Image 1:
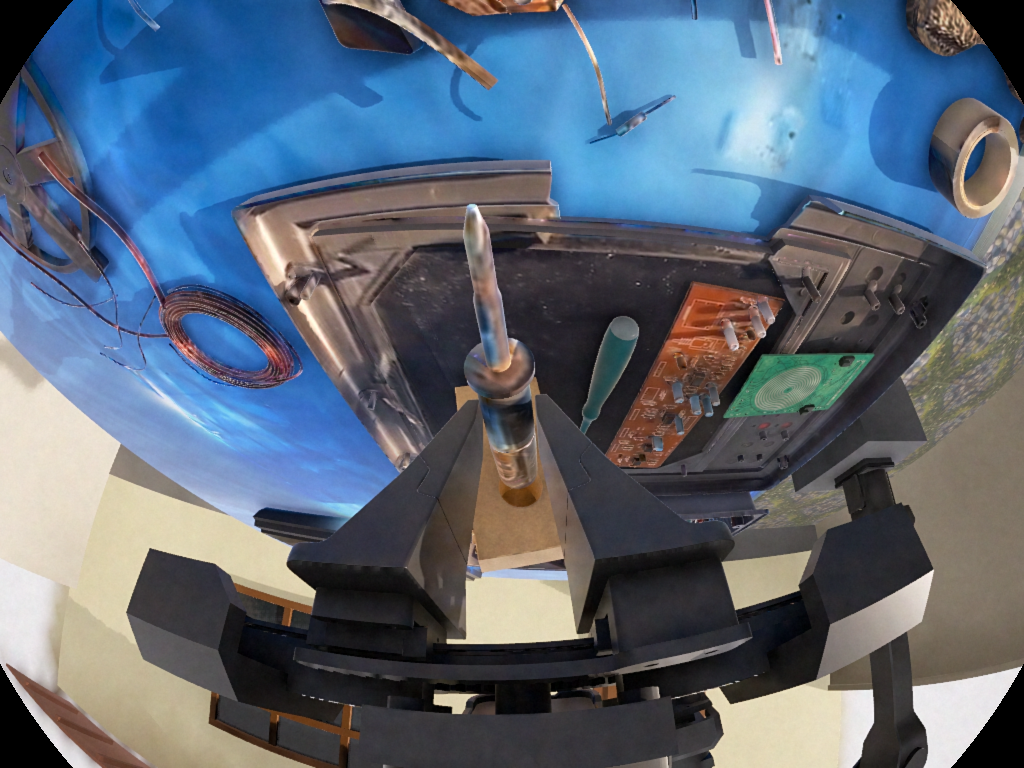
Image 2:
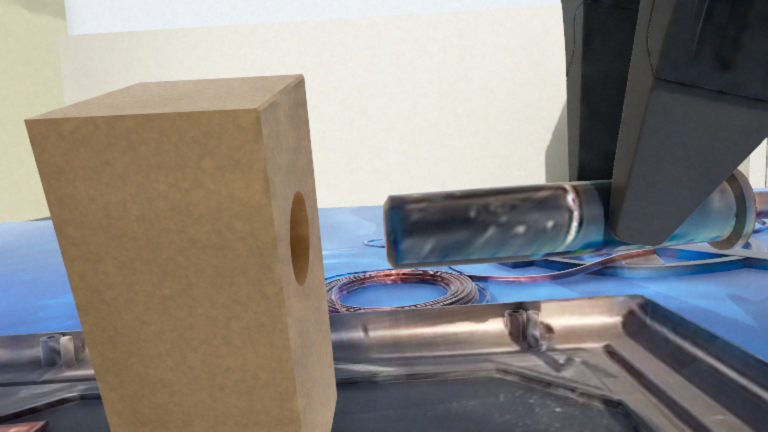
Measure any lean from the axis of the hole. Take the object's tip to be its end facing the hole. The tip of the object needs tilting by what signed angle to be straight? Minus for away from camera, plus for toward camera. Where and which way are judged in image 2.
-6°

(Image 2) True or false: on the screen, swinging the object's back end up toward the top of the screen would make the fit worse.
True

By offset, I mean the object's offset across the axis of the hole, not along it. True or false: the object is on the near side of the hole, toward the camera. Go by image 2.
False

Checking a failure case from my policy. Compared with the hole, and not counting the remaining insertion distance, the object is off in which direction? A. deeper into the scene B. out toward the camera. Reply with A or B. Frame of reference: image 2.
A

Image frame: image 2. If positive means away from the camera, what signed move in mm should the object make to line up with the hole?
-2 mm
